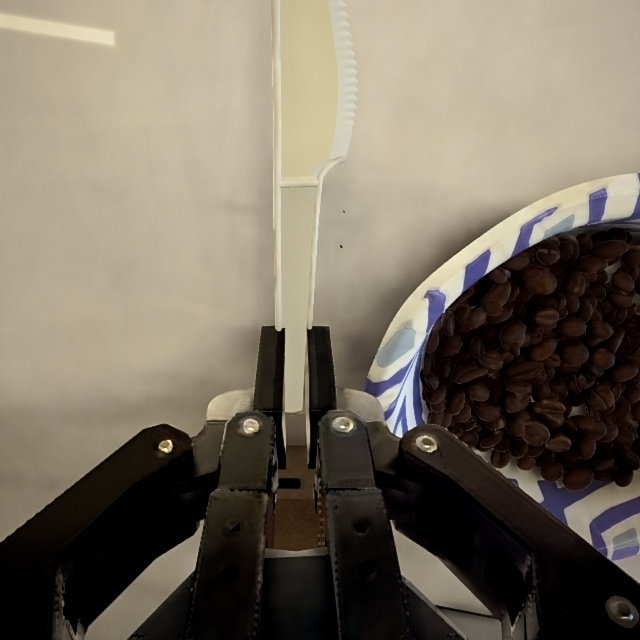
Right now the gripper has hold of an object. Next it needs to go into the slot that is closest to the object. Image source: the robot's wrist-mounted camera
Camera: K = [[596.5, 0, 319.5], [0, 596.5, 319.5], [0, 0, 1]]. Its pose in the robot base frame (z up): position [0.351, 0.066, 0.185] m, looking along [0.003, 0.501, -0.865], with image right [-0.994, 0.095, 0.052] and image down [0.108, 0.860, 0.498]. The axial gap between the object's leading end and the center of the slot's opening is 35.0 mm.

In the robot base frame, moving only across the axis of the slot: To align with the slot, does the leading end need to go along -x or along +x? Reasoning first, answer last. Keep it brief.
Move right ≈ -1.6 mm, along [-0.99, 0.16, 0.04]
Move to the far side ≈ 3.8 mm, along [-0.04, 0.01, -1.00]
x: -1.6 × -0.99 + 3.8 × -0.04 = 1.4 mm
=> +x
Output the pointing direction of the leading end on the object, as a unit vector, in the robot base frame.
[0.13, 0.98, -0.14]
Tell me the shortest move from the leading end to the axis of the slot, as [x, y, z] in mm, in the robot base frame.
[1.4, -0.2, -3.8]
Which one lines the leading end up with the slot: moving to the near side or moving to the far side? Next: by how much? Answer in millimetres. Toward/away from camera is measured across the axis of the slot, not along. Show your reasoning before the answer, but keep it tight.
Leading end at [292, 413], slot at [284, 483]
Gap along the axis ≈ 35.0 mm
Pushed straight in, it lands at [288, 491]
Its miss has a component of 7.8 px to the near side
Scale that way ≈ 2.06 px/mm
Offset = 7.8 / 2.06 = 3.8 mm
=> 3.8 mm to the far side
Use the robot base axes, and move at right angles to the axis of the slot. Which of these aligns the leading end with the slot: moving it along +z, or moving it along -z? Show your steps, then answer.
Move right ≈ -1.6 mm, along [-0.99, 0.16, 0.04]
Move to the far side ≈ 3.8 mm, along [-0.04, 0.01, -1.00]
z: -1.6 × 0.04 + 3.8 × -1.0 = -3.9 mm
=> -z
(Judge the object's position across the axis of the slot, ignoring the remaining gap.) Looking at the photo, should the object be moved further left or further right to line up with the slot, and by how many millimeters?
Further left, 1.6 mm
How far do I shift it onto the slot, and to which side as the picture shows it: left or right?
1.6 mm to the left
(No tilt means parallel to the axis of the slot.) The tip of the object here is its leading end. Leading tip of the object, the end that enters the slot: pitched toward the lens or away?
Away
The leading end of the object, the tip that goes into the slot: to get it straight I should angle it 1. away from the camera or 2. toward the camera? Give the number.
2
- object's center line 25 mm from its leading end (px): [293, 356]
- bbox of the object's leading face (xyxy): [276, 409, 307, 418]
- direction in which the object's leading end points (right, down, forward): [-0.04, 0.79, 0.61]
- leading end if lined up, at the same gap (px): [287, 406]
